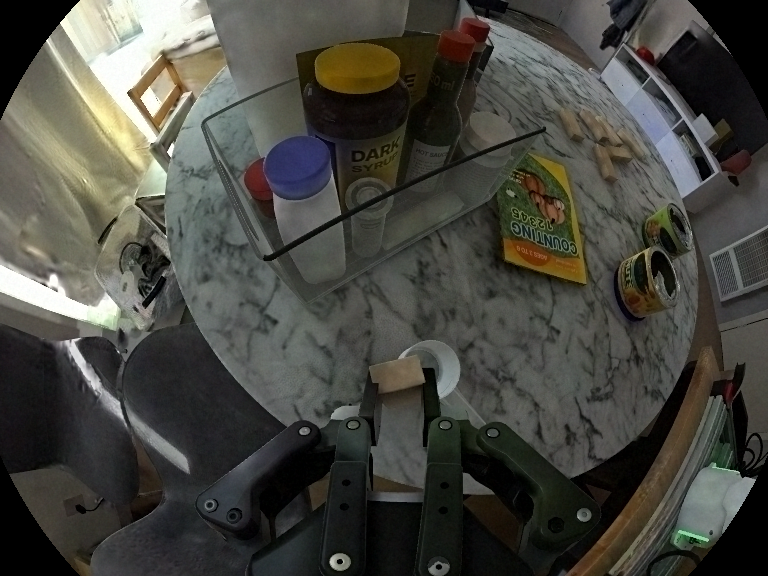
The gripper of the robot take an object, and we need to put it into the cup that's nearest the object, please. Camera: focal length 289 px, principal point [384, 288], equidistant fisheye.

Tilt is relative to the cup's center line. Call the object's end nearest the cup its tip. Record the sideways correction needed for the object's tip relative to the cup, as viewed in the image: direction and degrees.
Left, 10°

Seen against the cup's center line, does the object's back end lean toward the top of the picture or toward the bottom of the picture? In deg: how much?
13 degrees up

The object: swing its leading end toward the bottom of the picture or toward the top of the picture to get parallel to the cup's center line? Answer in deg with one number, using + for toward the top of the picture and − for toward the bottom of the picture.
13

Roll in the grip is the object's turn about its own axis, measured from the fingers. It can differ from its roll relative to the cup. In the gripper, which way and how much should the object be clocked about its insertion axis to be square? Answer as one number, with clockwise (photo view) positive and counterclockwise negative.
14°

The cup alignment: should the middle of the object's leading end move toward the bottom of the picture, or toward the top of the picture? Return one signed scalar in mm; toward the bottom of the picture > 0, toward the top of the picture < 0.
-18

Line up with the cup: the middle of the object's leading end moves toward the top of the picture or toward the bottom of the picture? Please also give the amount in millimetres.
18 mm up

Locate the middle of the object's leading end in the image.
[402, 395]

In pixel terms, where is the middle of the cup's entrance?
[431, 370]

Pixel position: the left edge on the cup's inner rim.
[402, 371]

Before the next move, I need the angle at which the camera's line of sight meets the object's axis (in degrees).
8

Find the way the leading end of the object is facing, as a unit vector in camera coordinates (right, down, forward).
[0.09, 0.48, 0.87]

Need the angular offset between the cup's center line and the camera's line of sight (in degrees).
14

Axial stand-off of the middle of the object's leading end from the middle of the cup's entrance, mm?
Unclear when looking along the axis: probably 0 to 16 mm. A look from the side would settle it.

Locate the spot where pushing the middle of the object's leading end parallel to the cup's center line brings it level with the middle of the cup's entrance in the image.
[401, 395]

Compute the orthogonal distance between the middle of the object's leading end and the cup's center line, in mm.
30
